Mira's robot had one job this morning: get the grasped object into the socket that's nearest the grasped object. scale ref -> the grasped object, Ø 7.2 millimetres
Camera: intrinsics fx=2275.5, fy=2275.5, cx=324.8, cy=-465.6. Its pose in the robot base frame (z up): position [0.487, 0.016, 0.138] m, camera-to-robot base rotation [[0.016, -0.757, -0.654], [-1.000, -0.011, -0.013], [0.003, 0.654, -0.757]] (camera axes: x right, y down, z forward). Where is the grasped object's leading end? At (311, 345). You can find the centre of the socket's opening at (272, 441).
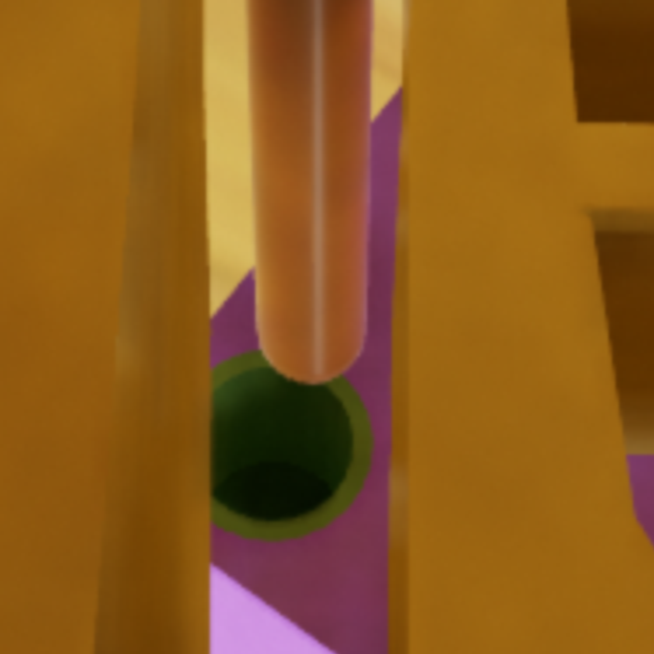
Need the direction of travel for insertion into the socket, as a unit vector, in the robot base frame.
[-1.00, 0.00, 0.00]
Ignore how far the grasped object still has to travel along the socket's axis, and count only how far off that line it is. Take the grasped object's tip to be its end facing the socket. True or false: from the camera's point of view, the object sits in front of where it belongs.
True
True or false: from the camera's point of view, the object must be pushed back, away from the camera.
True
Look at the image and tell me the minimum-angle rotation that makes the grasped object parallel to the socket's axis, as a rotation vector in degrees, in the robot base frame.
[0, 1, -1]
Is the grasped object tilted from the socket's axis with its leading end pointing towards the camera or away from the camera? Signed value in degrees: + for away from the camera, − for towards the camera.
+1
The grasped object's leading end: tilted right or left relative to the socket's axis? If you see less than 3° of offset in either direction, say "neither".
neither
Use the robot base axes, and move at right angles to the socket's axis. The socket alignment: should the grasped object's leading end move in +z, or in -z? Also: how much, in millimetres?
1.6 mm -z
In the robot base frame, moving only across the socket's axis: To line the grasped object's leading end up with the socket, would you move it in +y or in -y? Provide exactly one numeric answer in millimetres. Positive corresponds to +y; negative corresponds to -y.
+2.6
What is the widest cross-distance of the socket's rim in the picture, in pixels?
163
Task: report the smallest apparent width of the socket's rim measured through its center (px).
154
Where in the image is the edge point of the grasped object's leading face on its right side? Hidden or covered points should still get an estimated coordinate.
(362, 345)
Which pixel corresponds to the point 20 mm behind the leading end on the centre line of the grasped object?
(310, 179)
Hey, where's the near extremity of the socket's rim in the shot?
(270, 521)
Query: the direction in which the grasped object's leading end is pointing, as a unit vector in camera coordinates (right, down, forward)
[0.00, 0.75, 0.67]
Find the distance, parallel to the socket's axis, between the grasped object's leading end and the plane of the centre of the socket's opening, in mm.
16.1 mm
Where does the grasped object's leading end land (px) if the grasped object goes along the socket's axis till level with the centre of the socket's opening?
(309, 463)
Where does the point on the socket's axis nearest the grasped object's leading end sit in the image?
(272, 323)
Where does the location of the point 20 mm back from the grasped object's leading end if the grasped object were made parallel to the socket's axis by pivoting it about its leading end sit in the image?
(316, 174)
